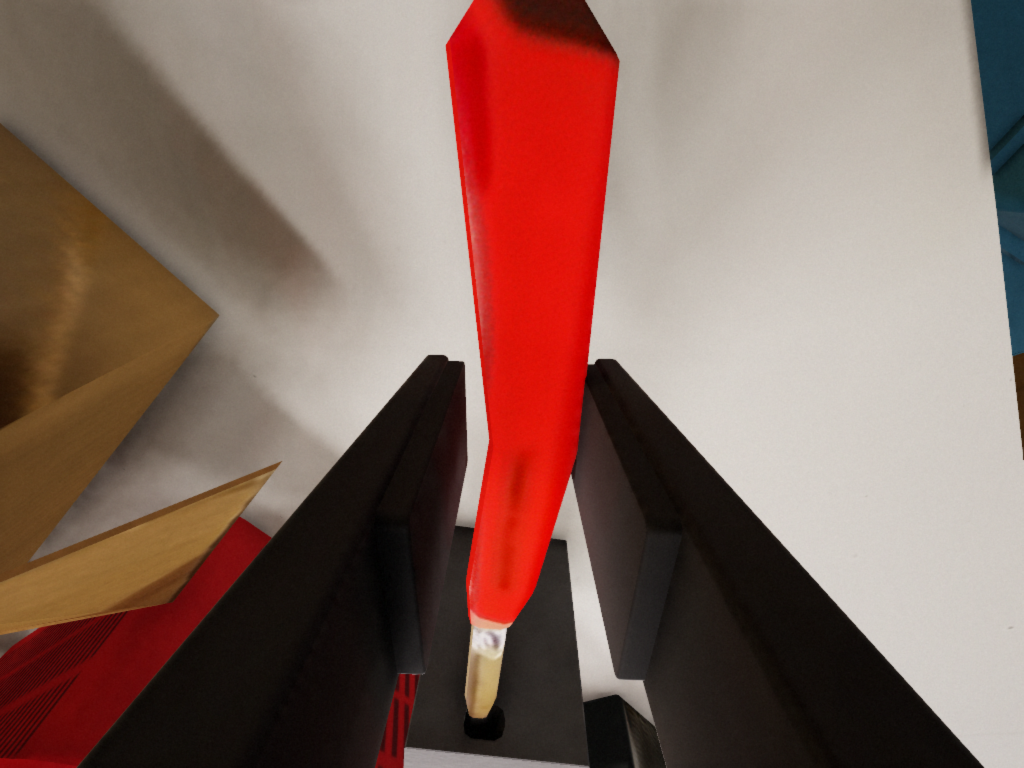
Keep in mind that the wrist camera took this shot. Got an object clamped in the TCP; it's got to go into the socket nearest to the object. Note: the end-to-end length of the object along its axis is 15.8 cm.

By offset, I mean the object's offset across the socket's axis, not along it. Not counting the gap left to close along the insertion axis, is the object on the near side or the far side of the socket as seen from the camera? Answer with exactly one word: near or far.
far
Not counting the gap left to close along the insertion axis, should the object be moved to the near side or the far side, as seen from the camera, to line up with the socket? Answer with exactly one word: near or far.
near
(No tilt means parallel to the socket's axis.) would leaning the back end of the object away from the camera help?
no
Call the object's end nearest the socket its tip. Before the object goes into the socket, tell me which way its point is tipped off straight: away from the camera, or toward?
Toward
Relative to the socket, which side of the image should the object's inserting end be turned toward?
Left
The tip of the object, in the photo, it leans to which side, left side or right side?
right
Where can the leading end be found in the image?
(478, 710)
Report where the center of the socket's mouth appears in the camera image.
(484, 721)
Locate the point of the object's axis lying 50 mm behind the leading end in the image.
(490, 592)
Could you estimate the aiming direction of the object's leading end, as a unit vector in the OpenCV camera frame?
[-0.09, 0.91, 0.40]
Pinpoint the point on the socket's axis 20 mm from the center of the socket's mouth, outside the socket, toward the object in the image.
(493, 690)
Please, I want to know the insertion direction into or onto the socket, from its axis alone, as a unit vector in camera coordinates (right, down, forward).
[-0.16, 0.85, 0.51]
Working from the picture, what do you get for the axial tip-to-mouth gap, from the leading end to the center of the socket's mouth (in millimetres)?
1.1 mm
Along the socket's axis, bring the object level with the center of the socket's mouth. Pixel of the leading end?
(478, 712)
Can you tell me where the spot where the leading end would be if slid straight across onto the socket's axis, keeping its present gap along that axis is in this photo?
(484, 719)
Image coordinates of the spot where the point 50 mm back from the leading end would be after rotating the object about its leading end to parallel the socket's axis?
(502, 618)
